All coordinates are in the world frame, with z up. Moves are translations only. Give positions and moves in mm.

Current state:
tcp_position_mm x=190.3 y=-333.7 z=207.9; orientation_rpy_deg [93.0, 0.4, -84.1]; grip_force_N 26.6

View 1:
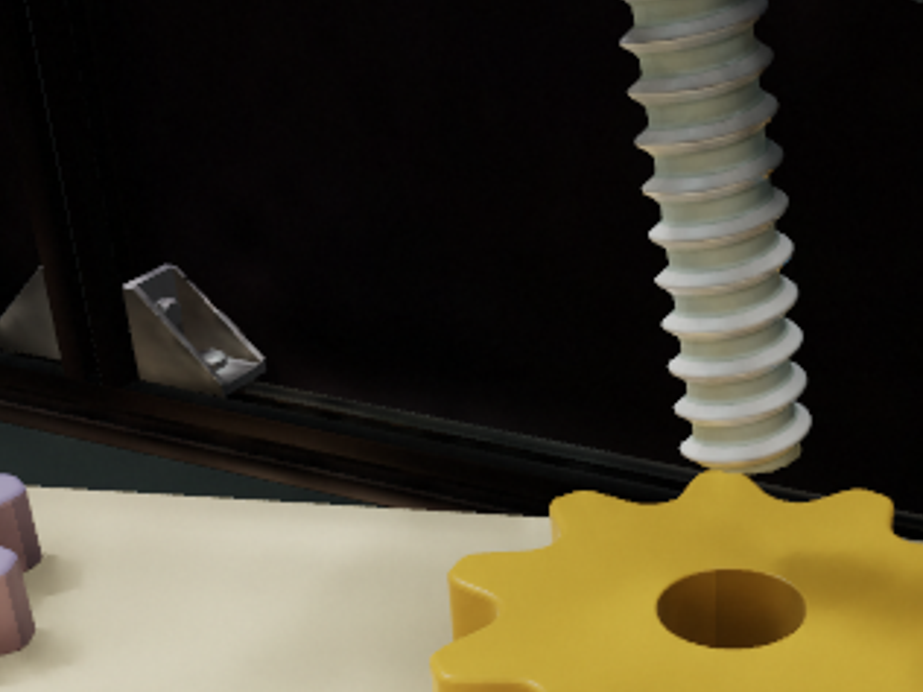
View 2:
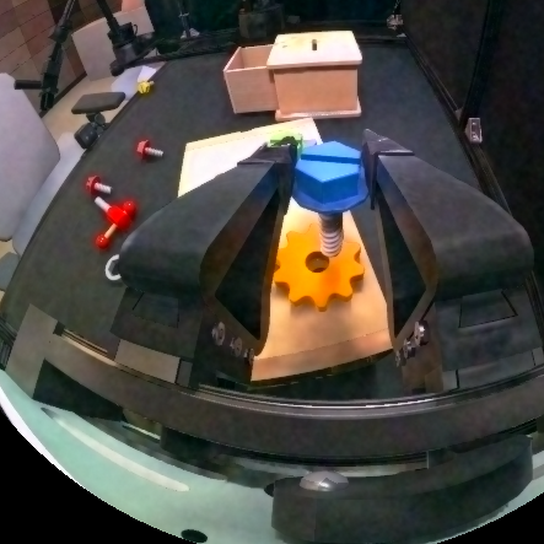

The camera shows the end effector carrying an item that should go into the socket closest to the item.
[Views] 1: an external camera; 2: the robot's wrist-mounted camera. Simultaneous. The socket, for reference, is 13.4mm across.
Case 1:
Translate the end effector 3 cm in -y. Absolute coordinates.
x=190.3 y=-363.7 z=207.9
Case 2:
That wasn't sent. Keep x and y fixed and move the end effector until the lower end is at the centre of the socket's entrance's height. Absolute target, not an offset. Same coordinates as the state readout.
x=190.3 y=-333.7 z=196.9
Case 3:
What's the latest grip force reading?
26.6 N
